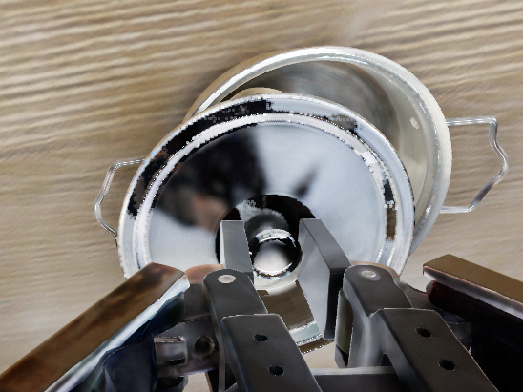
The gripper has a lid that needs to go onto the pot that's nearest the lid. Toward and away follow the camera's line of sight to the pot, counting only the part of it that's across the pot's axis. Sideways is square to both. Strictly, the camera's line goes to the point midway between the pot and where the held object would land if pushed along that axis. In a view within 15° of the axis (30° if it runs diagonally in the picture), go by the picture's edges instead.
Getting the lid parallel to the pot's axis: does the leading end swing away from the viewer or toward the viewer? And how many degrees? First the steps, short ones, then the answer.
If it were straight, the lid would be seen about 34° from end-on
It's seen about 29° from end-on
Its tail end leans 34 - 29 = 5° toward the viewer, so its leading end points away from the viewer
So: toward, 5°
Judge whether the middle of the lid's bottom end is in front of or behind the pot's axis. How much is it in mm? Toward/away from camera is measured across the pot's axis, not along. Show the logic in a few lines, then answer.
Leading end at [264, 237], pot at [306, 195]
Gap along the axis ≈ 6.1 mm
Pushed straight on, it lands at [260, 228]
Its miss has a component of 7.3 px away from the viewer
Scale that way ≈ 2.48 px/mm
Offset = 7.3 / 2.48 = 2.9 mm
So: behind, 2.9 mm
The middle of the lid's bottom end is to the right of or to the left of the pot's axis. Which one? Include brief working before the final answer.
Leading end at [264, 237], pot at [306, 195]
Gap along the axis ≈ 6.1 mm
Pushed straight on, it lands at [260, 228]
Its miss has a component of 56.5 px to the left
Scale that way ≈ 2.97 px/mm
Offset = 56.5 / 2.97 = 19.0 mm
So: left
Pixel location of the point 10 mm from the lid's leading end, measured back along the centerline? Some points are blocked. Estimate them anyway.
[271, 251]
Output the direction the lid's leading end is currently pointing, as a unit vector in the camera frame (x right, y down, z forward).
[-0.03, -0.37, 0.93]
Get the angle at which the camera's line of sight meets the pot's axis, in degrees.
33°
